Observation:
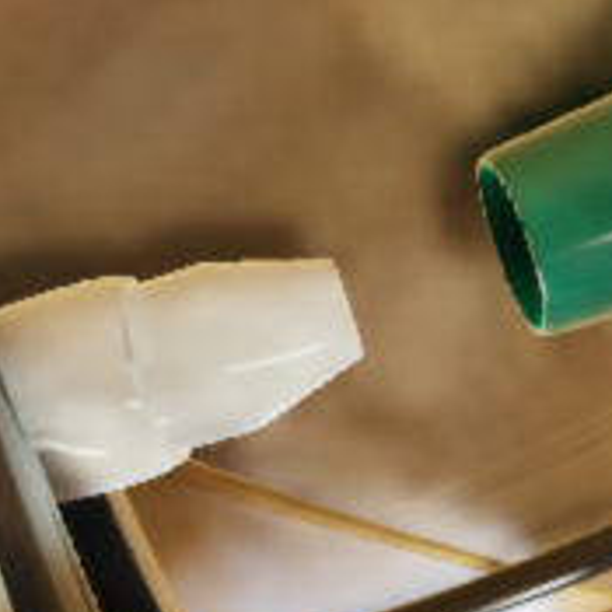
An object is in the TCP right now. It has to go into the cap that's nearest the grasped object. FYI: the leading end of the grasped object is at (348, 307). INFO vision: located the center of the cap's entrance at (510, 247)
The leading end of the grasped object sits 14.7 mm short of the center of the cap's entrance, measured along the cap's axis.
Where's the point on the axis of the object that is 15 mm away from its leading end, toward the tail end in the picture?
(175, 363)
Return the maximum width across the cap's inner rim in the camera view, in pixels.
174
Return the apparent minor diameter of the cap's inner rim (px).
33
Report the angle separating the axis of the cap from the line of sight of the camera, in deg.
79
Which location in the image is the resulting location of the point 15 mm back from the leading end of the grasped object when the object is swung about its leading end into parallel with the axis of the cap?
(175, 363)
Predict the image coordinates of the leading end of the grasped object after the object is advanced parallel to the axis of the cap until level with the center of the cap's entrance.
(517, 246)
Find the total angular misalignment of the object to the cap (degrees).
0
